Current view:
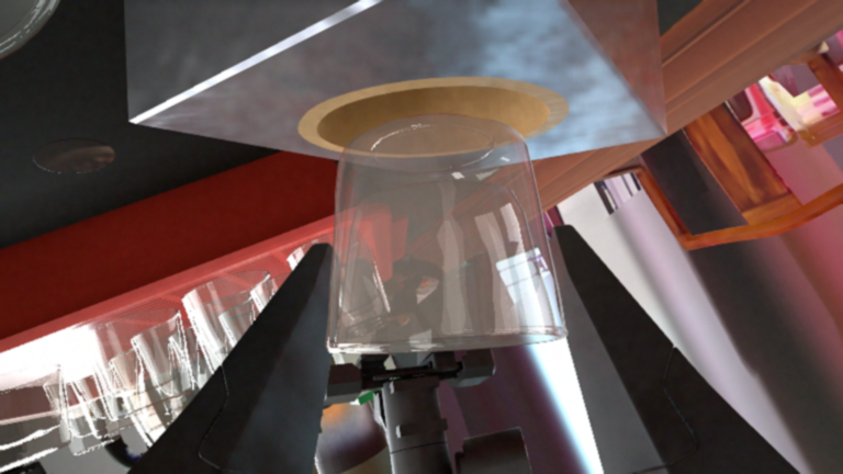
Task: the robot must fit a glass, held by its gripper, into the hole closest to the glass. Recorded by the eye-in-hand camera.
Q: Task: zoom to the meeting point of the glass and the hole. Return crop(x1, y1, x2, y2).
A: crop(280, 20, 680, 420)
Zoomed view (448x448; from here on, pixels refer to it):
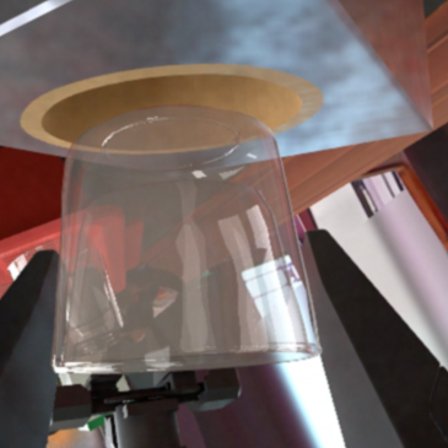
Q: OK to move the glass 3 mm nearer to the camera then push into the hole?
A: Not yet. Swing the glass's tail end 9 degrees further from the camera, pivoting on its leading end. Then make that move, and slide it straight in.
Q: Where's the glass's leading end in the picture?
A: [172, 143]
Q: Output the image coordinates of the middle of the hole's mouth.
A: [171, 122]
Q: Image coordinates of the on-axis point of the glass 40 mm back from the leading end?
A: [182, 324]
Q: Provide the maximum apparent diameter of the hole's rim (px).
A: 262 px
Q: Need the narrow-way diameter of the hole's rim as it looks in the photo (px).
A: 74 px
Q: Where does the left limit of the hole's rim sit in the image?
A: [45, 131]
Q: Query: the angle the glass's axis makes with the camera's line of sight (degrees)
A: 68 degrees
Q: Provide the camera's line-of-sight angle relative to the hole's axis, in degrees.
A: 74 degrees
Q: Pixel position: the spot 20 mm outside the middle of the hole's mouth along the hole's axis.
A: [176, 212]
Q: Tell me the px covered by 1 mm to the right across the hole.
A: 4.6
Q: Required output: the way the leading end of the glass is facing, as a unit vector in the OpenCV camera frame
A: [-0.04, -0.98, 0.19]
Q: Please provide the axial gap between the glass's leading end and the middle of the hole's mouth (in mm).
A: 4 mm
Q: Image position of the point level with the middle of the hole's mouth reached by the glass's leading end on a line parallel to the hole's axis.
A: [171, 125]
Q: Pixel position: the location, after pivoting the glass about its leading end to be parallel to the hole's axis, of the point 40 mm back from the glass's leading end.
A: [183, 323]
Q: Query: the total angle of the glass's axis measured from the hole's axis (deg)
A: 9 degrees
